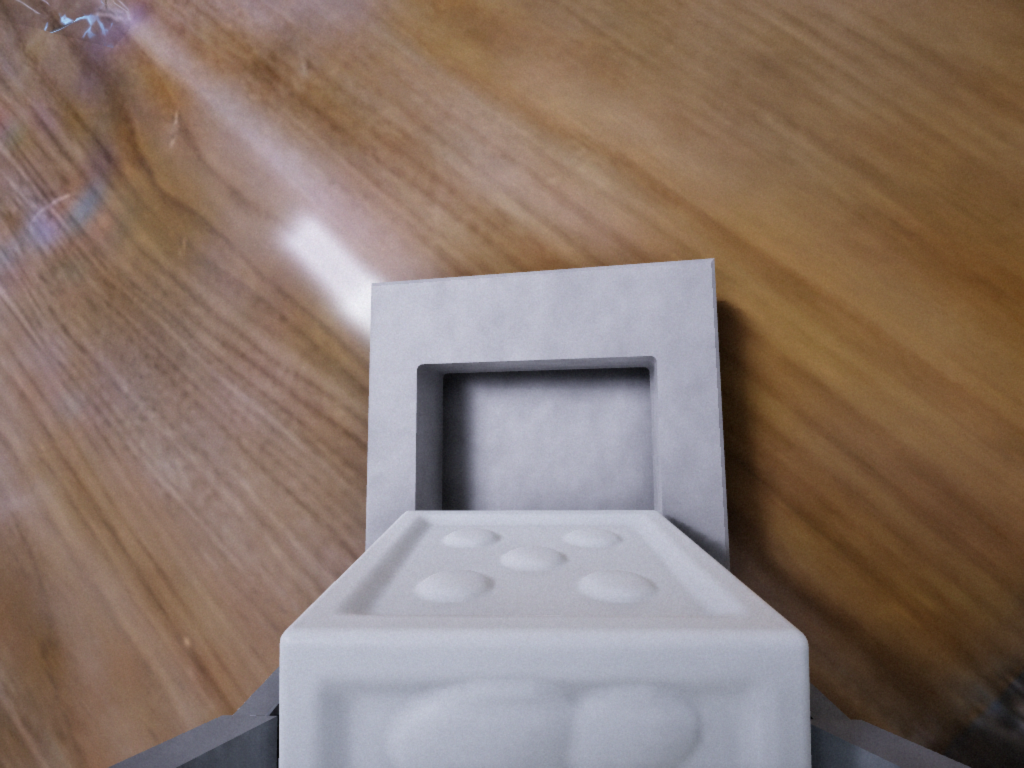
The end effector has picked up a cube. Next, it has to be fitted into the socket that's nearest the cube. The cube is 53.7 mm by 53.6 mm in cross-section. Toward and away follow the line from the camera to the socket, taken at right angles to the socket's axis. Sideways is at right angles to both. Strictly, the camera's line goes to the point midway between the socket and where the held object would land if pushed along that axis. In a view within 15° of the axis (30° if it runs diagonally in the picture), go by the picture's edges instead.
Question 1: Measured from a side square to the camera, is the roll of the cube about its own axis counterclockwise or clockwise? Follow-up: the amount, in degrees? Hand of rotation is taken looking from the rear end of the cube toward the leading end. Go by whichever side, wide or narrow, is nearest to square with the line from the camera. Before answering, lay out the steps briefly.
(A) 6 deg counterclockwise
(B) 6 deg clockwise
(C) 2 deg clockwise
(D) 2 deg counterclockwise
Across its leading end, its midline runs from (404, 638) to (660, 638)
Square to the camera, that would run from (404, 642) to (660, 634)
So it's rolled about 2° clockwise
=> C
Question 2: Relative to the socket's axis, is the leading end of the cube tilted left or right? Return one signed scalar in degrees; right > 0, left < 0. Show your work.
Leading end at (531, 638)
30 mm back along its center line: (536, 741)
If it were straight, that would be at (500, 724)
The difference has a component of 40.6 px right
At about 7.26 px/mm, that's 40.6 / 7.26 = 5.6 mm
Its rear end leans asin(5.6 / 30) = 11° that way, so its leading end points left
=> -11
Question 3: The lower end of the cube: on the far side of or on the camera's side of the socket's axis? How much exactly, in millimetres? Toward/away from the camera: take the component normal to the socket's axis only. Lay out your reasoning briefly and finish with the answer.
Leading end at (531, 638), socket at (532, 483)
Gap along the axis ≈ 7.2 mm
Pushed straight in, it lands at (536, 624)
Its miss has a component of 114.6 px away from the camera
Scale that way ≈ 4.38 px/mm
Offset = 114.6 / 4.38 = 26.2 mm
=> far side, 26.2 mm
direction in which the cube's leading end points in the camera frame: [0.02, 0.03, 1.00]
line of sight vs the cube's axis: 26 deg
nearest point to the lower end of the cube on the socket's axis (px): (527, 486)
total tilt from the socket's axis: 11 deg
